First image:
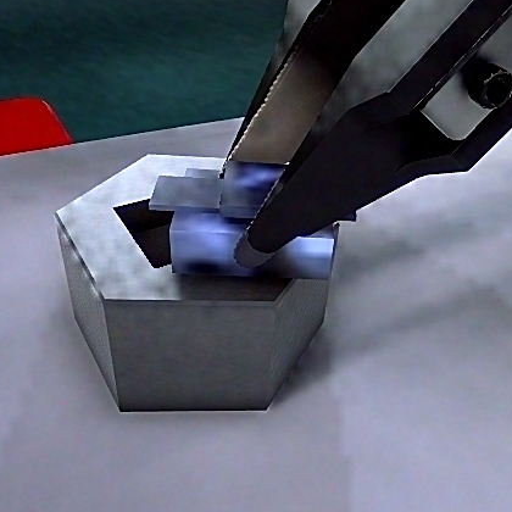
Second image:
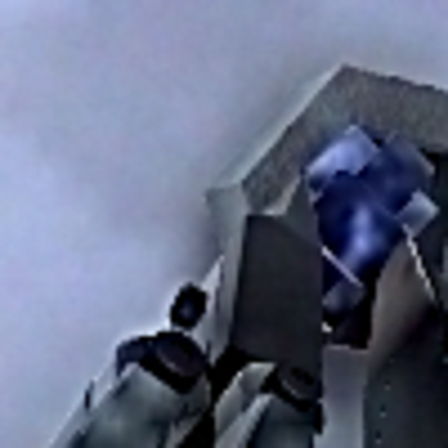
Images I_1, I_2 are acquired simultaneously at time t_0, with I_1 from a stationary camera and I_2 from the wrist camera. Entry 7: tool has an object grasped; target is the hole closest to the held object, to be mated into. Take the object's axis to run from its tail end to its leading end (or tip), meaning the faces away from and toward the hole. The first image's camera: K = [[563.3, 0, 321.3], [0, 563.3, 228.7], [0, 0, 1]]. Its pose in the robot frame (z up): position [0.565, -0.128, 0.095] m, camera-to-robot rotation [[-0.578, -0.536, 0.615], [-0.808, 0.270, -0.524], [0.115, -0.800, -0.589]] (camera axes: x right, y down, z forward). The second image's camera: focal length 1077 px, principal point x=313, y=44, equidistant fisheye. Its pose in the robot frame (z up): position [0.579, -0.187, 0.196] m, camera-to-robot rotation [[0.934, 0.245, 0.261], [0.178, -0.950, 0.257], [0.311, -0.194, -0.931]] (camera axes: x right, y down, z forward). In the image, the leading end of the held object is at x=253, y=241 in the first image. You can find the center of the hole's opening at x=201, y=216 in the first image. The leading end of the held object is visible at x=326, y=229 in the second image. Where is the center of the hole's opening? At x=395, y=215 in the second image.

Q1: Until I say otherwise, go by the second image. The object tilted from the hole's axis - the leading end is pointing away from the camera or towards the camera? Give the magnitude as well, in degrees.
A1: 1° towards
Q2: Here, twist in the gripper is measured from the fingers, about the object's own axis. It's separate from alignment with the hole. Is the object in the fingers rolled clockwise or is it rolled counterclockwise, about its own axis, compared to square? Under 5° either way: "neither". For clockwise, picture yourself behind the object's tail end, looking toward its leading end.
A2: clockwise
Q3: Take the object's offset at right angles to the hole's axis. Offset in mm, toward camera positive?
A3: 12 mm
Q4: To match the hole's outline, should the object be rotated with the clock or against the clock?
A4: against
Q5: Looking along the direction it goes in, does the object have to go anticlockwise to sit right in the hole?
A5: Yes
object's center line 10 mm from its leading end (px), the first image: x=255, y=195
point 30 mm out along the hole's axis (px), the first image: x=200, y=63
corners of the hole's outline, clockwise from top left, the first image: x=112, y=207, x=239, y=176, x=289, y=225, x=154, y=269
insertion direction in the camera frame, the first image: [-0.12, 0.80, 0.59]
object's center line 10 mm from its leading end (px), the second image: x=347, y=227
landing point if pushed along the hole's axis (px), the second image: x=325, y=229
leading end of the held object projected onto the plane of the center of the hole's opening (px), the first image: x=253, y=243
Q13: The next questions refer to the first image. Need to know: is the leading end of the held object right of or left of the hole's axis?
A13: right
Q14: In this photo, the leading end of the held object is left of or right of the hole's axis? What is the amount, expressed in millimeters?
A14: 10 mm right
